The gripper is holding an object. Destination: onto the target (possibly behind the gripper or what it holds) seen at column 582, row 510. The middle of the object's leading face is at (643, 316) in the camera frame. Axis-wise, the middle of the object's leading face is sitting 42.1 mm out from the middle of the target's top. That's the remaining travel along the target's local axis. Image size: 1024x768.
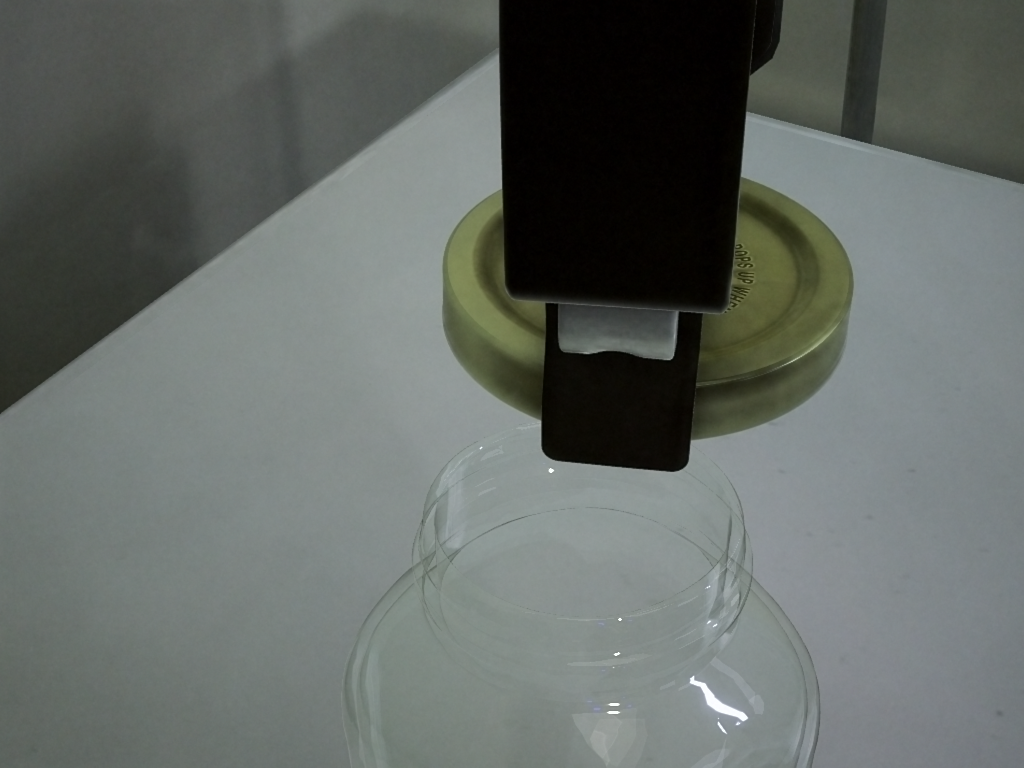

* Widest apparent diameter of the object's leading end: 404 px
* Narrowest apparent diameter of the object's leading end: 233 px
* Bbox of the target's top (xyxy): [422, 414, 742, 621]
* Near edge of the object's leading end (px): (642, 443)
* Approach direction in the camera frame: [0.01, 0.81, 0.59]
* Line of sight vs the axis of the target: 50°
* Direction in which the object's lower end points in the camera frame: [-0.01, 0.80, 0.61]
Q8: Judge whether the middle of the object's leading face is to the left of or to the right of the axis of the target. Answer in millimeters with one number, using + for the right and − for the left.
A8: 9.4
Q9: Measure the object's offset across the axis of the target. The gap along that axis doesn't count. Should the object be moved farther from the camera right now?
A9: Yes
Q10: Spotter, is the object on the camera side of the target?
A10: Yes
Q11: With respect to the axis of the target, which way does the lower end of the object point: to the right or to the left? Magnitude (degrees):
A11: 1° left
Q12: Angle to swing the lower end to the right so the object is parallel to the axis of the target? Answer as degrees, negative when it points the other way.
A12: 1
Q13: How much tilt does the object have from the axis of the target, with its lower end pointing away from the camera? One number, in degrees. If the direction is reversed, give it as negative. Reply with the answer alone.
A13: 1
